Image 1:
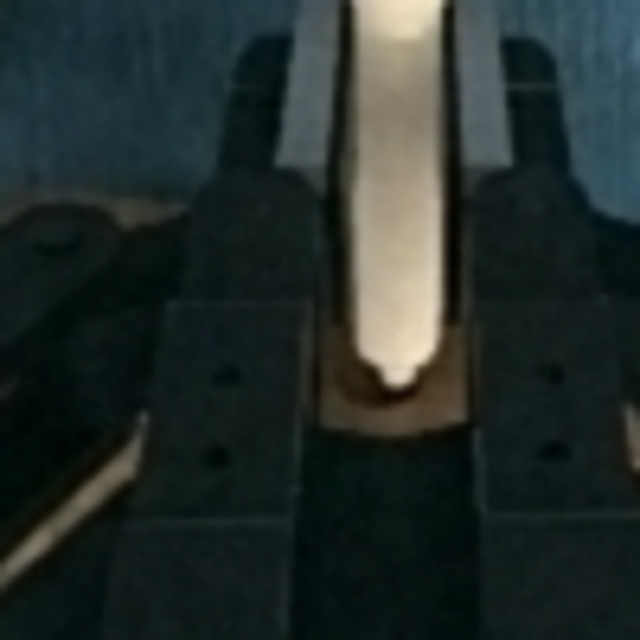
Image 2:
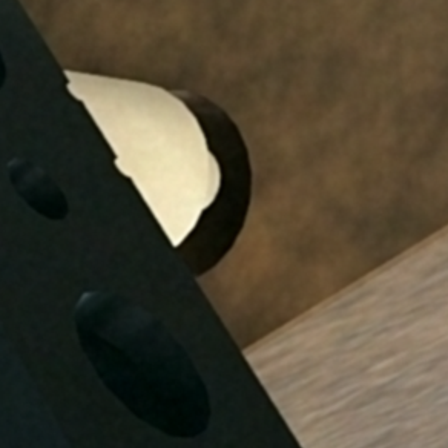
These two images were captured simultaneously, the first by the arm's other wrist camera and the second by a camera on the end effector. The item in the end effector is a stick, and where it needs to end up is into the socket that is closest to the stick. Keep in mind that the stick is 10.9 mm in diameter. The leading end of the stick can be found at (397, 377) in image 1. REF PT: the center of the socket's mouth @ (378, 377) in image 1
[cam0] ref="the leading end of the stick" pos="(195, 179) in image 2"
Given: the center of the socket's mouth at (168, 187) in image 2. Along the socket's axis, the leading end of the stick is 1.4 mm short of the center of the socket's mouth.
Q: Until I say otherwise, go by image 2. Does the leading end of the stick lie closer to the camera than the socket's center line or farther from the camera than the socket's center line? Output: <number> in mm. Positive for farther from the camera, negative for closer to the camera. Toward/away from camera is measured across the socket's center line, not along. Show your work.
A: Image 2: leading end at (195, 179), socket at (168, 187)
Image 1: leading end at (397, 377), socket at (378, 377)
Let g be the gap along the axis, d the offset away from image 2's camera, and s the offset downward in image 2
s ≈ -0.8 mm
In image 2 it looks -1.6 mm out along the axis: 0.57 g + 0.82 d = -1.6
In image 1 it looks 2.6 mm across the axis (right is positive): -0.69 d - 0.73 s = 2.6
Solving: g = 1.4 mm, d = -2.9 mm
So: -2.9
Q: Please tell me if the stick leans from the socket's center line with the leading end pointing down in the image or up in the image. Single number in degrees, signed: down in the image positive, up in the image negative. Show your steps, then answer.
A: Leading end at (195, 179)
10 mm back along its center line: (103, 169)
If it were straight, that would be at (103, 161)
The difference has a component of 8.3 px down in the image
At about 16.73 px/mm, that's 8.3 / 16.73 = 0.5 mm
Its tail end leans asin(0.5 / 10) = 3° that way, so its leading end points up in the image
So: -3
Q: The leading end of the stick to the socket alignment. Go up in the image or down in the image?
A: Down
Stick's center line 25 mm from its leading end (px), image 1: (397, 236)
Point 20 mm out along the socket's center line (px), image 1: (382, 262)
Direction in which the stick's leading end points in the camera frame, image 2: [0.62, 0.11, 0.78]
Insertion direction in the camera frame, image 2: [0.62, 0.16, 0.77]
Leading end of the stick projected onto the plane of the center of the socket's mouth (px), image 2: (207, 181)
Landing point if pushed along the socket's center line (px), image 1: (397, 384)
